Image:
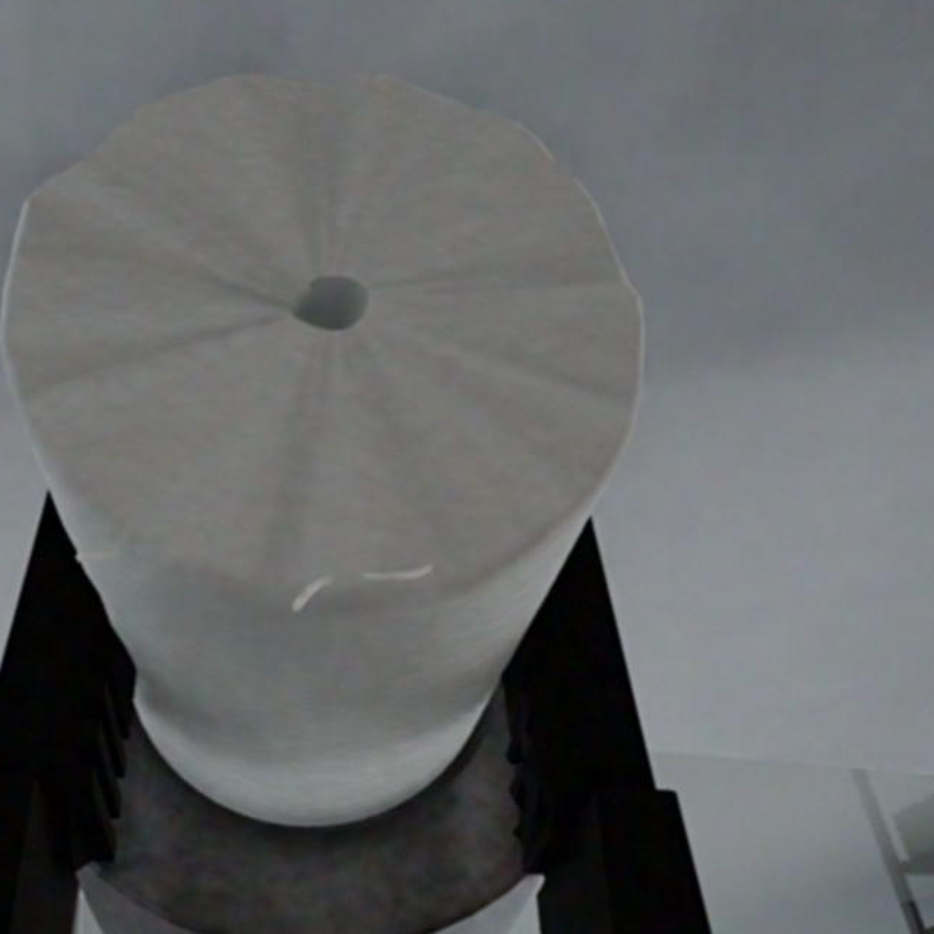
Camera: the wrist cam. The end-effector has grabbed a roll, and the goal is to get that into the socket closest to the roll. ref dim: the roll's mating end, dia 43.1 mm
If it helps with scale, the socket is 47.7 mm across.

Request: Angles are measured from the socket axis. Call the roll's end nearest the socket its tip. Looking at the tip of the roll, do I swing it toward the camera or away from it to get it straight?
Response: Toward
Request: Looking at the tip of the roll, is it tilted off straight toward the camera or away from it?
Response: Away
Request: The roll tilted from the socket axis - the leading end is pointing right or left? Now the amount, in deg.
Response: left, 1 degree
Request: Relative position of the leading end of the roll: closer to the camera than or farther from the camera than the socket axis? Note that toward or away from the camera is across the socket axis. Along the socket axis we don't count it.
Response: closer
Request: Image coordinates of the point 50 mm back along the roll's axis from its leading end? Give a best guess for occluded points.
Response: x=320, y=431
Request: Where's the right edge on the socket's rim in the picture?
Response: x=504, y=652
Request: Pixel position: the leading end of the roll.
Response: x=308, y=645
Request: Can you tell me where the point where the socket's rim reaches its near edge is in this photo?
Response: x=303, y=832
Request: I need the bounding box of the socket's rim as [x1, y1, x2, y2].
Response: [118, 490, 504, 832]
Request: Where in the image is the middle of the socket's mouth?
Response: x=310, y=645
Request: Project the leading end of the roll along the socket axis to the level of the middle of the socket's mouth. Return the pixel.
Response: x=307, y=661
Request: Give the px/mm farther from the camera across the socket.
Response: 7.1
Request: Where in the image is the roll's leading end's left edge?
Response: x=128, y=638
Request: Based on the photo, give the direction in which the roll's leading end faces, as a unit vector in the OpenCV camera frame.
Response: [-0.01, 0.42, 0.91]
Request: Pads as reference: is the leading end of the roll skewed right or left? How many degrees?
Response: 0 degrees
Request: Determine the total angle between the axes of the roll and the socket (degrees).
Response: 9 degrees
